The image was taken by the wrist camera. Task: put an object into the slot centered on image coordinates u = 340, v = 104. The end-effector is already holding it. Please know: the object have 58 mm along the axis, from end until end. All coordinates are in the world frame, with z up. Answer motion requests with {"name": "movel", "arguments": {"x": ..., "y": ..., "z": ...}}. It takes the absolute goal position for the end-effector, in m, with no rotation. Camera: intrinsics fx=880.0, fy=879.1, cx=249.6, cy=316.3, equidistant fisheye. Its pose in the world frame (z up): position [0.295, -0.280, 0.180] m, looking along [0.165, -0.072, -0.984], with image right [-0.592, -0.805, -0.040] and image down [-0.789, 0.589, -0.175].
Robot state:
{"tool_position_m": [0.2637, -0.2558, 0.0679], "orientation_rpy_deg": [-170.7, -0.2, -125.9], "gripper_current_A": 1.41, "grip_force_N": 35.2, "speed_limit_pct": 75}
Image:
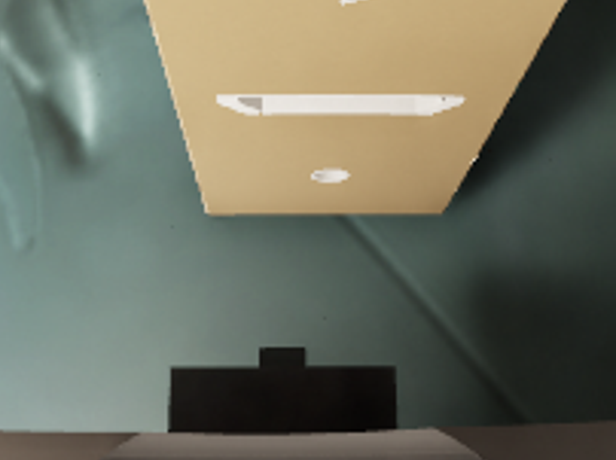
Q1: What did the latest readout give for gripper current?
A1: 1.41 A
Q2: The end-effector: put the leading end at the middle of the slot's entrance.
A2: {"name": "movel", "arguments": {"x": 0.2892, "y": -0.2858, "z": 0.0590}}
